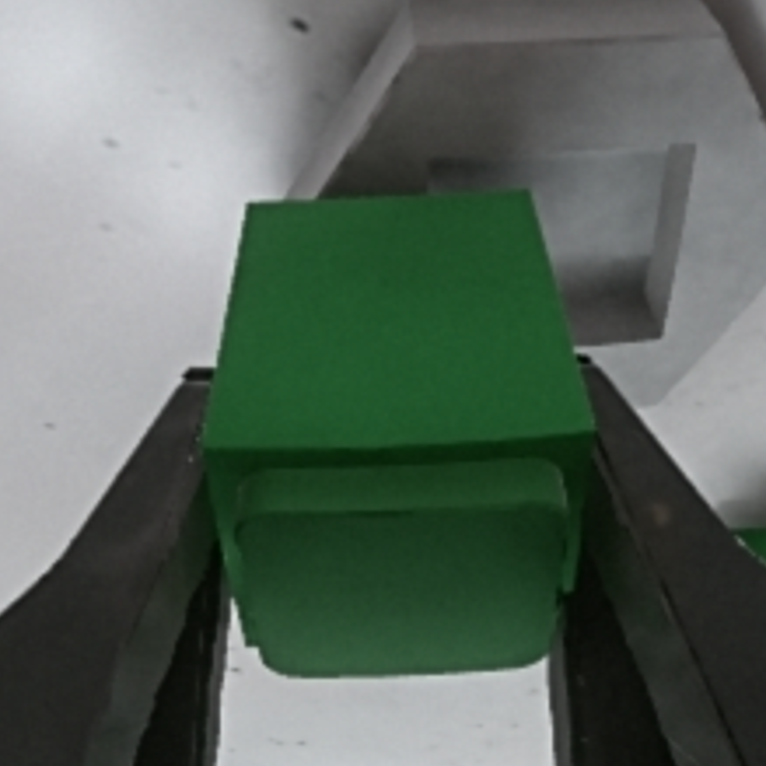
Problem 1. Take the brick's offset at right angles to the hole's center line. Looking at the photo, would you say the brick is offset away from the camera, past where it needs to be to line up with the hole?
No
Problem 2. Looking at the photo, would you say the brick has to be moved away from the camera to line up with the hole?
Yes
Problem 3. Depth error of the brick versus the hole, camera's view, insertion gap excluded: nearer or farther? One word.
nearer
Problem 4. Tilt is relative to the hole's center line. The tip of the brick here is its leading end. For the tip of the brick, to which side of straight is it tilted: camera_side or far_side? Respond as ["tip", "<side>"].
["tip", "far_side"]
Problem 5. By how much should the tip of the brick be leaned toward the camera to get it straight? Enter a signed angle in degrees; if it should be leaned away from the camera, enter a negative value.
3°
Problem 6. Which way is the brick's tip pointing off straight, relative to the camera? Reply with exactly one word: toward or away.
away
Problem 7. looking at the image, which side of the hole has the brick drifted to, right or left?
left
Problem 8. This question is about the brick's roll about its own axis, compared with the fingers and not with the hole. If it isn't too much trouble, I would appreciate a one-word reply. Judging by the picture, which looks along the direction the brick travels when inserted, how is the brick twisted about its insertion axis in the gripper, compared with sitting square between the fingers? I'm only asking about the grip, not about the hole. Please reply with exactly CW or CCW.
CCW
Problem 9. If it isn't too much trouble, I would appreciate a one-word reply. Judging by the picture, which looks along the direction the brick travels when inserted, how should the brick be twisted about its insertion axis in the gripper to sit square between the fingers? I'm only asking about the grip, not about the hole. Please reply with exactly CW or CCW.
CW
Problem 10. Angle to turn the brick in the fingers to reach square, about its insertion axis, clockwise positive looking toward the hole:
+2°
